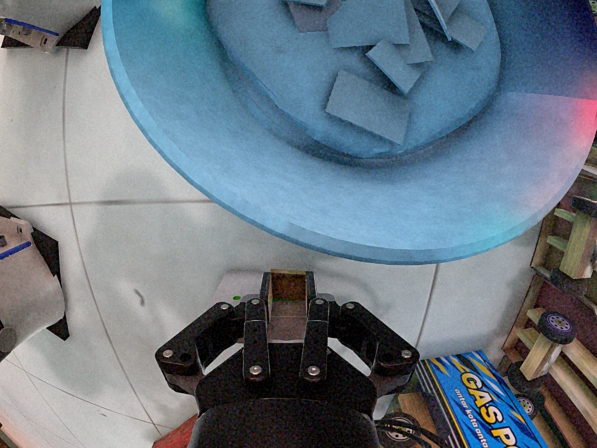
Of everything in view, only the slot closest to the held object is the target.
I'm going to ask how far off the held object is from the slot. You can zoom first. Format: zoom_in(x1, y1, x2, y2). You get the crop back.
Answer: zoom_in(240, 230, 340, 330)
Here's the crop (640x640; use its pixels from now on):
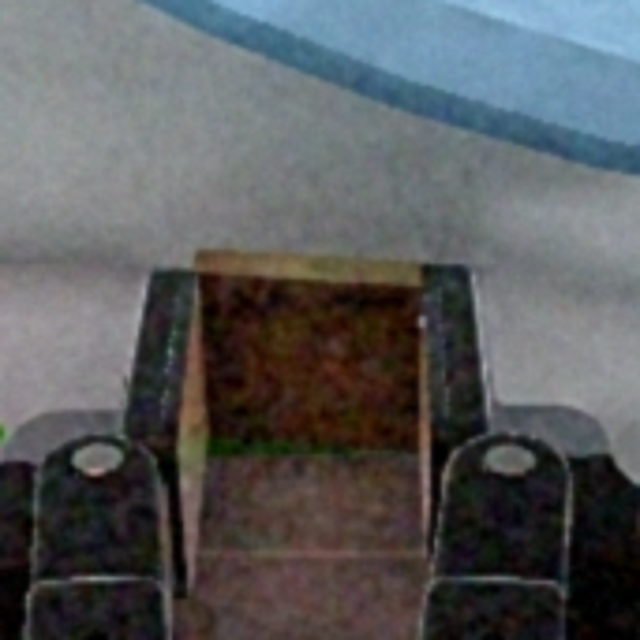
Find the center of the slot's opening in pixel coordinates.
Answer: [318, 440]
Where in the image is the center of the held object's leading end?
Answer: [315, 432]
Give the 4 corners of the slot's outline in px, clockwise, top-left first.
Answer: [204, 426], [435, 425], [436, 452], [199, 453]
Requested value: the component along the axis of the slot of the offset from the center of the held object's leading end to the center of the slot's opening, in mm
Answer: 1.1 mm
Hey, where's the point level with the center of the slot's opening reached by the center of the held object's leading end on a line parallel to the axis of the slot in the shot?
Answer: [315, 440]
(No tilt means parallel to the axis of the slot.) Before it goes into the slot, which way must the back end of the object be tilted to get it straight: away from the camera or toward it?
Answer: The back end must be tilted 4° away from the camera.
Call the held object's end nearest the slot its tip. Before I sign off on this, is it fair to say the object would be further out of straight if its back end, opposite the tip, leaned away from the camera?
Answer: No
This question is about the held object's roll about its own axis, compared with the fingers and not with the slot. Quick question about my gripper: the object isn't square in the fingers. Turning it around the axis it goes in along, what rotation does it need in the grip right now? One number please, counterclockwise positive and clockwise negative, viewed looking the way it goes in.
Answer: 7°
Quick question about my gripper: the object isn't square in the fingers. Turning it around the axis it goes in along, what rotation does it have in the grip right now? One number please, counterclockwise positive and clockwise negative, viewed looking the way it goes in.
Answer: -7°
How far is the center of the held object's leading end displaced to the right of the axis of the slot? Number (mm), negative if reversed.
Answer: -0.4
